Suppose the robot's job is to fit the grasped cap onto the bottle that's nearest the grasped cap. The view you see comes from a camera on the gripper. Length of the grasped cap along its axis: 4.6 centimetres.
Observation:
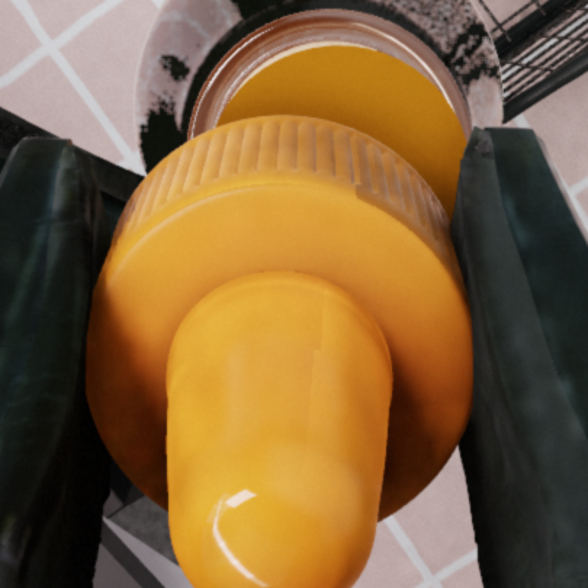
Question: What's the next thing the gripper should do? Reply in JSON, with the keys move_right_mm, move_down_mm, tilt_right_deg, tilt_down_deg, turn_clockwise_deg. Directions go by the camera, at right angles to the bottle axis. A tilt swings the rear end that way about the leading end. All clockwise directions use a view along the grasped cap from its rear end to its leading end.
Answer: {"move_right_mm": 5.1, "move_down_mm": -8.6, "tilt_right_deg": 1, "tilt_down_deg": -6, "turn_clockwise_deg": 0}
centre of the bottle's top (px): [338, 180]
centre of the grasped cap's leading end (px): [283, 288]
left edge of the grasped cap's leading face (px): [107, 287]
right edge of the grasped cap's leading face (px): [461, 289]
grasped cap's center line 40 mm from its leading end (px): [269, 513]
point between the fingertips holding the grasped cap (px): [280, 206]
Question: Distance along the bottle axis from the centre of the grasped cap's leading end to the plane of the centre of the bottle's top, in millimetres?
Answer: Unclear when looking along the axis: roughly 0 to 11 mm. A side view would help.
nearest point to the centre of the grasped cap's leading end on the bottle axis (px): [341, 194]
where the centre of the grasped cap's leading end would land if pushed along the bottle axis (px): [284, 269]
